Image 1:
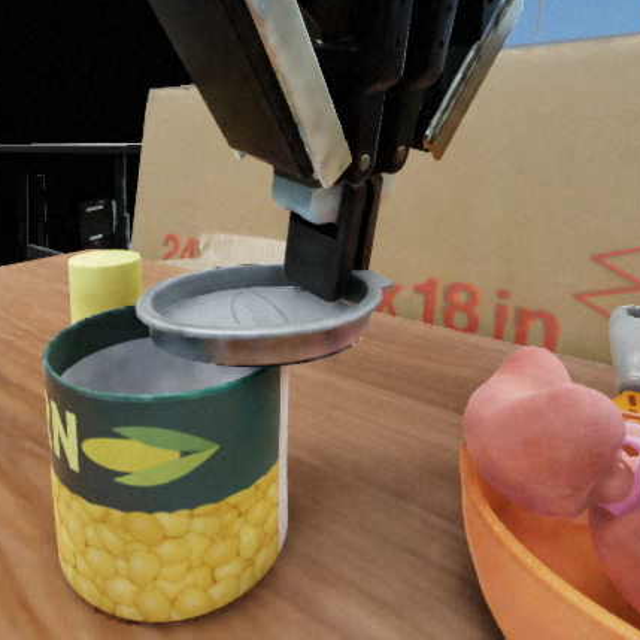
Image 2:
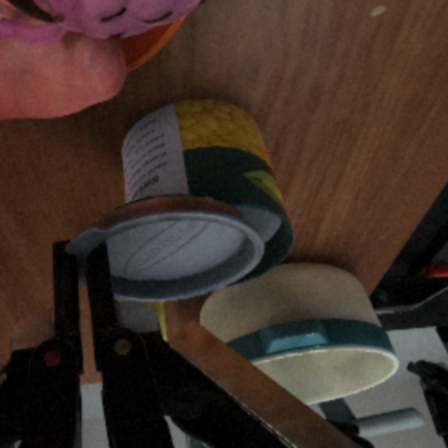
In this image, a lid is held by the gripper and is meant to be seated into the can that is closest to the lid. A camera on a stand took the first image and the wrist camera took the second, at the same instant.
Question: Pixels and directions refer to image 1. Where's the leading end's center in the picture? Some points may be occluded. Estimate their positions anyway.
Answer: [259, 321]
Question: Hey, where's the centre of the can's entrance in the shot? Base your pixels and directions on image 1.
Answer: [170, 337]
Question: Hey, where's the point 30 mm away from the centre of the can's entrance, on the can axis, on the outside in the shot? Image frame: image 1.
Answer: [167, 229]
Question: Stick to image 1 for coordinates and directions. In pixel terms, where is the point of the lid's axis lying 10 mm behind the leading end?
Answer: [258, 287]
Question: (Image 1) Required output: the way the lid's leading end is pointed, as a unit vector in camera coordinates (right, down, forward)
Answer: [0.03, 0.99, 0.13]
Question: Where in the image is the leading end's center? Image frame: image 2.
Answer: [165, 241]
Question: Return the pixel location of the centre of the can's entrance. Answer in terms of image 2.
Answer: [211, 252]
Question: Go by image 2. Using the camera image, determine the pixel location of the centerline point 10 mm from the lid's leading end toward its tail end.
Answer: [168, 266]
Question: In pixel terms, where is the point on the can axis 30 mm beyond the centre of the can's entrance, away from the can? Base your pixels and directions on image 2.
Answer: [225, 328]
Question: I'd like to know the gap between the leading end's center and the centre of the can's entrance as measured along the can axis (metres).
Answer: 0.0031 m
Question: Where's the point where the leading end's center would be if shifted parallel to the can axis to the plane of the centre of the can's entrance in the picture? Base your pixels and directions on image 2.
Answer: [164, 233]
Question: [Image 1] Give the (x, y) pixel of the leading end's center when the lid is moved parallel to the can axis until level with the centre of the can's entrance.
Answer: [259, 332]
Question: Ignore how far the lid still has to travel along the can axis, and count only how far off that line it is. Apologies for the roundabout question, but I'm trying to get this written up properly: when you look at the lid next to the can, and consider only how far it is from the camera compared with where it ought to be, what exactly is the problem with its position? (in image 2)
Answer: It's too close to the camera
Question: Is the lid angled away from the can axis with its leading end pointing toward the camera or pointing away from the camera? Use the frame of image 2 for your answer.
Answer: toward
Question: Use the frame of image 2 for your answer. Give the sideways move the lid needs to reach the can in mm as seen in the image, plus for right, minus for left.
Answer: +16.2 mm
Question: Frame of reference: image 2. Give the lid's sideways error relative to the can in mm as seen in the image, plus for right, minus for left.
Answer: -16.2 mm
